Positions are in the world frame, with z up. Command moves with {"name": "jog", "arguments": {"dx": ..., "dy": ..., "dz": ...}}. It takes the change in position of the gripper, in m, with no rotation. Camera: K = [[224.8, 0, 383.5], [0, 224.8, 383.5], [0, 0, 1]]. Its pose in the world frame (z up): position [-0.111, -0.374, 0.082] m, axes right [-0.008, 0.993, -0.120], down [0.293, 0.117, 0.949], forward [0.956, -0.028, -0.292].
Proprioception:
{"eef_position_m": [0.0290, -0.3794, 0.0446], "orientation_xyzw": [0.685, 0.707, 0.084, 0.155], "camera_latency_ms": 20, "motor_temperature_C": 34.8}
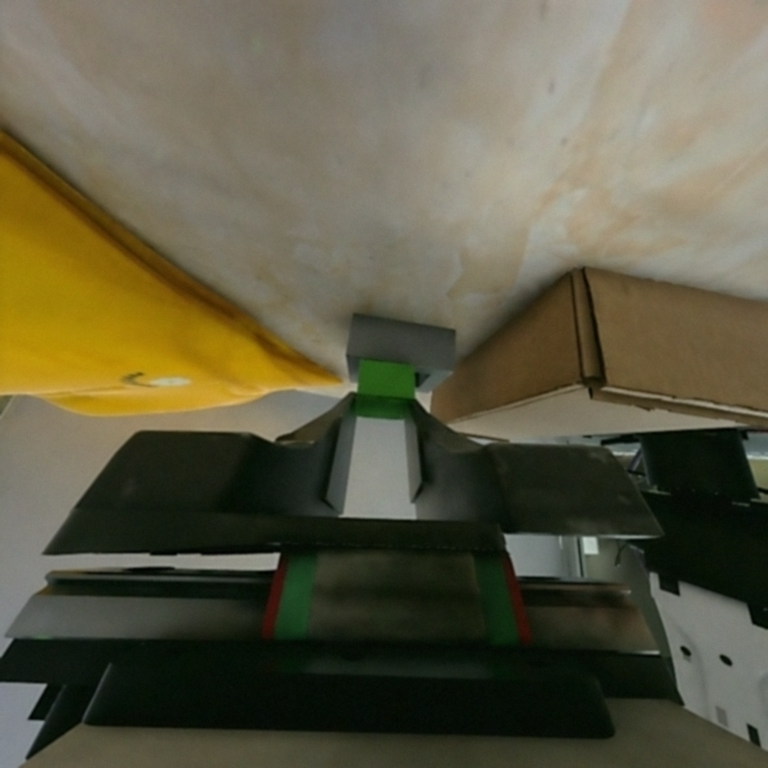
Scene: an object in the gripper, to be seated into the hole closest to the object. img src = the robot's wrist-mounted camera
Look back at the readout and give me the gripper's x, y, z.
[0.0290, -0.3794, 0.0446]

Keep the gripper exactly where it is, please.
{"name": "jog", "arguments": {"dx": 0.0000, "dy": 0.0000, "dz": 0.0000}}
